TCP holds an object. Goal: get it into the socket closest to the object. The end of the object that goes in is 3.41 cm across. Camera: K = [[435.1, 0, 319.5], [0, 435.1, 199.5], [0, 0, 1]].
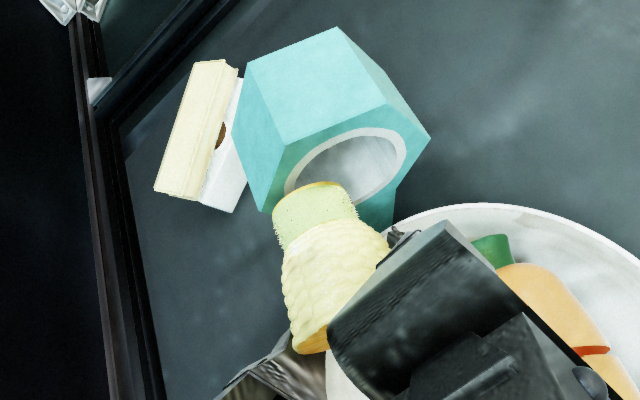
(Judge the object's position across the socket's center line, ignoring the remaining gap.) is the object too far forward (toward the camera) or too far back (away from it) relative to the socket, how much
too far back, 2.5 mm

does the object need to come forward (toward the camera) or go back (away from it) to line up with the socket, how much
forward, 2.5 mm

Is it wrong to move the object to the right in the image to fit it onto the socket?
No

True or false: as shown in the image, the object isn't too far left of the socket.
False

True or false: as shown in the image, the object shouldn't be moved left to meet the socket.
True

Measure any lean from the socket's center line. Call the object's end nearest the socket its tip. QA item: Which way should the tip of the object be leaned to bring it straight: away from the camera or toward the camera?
The tip should be leaned 3° away from the camera.
